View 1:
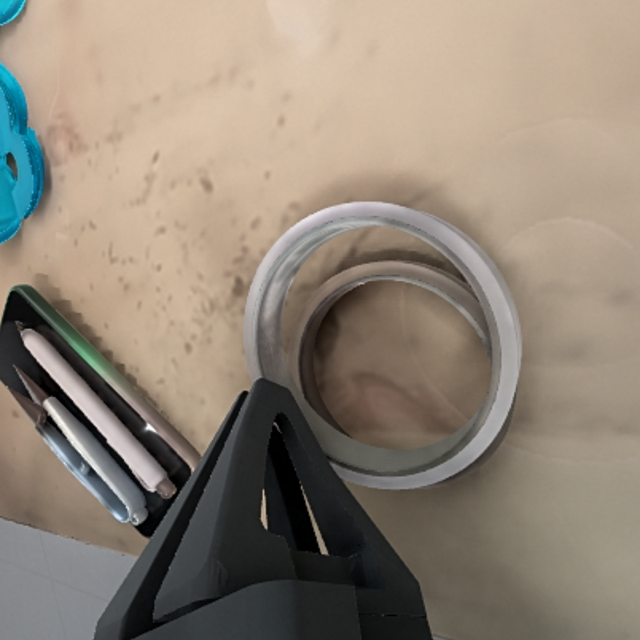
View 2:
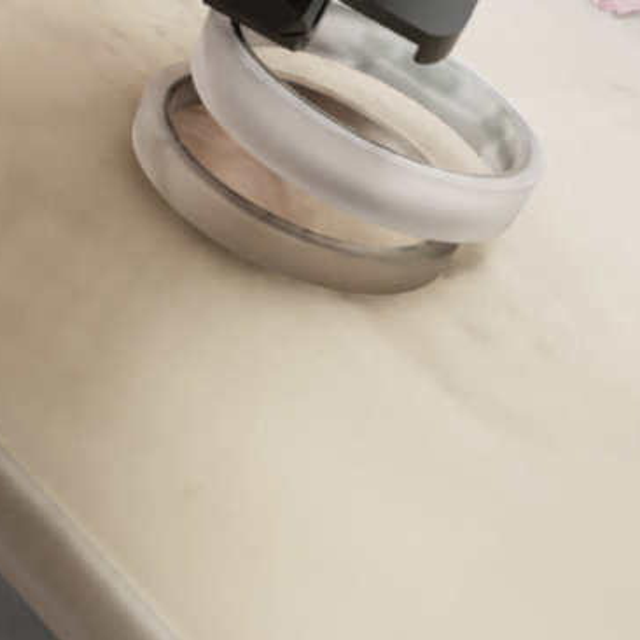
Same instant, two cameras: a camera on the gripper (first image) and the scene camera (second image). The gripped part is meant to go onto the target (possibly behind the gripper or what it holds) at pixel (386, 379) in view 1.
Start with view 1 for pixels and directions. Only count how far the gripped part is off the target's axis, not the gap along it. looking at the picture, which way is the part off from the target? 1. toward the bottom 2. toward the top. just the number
2

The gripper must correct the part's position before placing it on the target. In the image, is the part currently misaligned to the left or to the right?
To the left
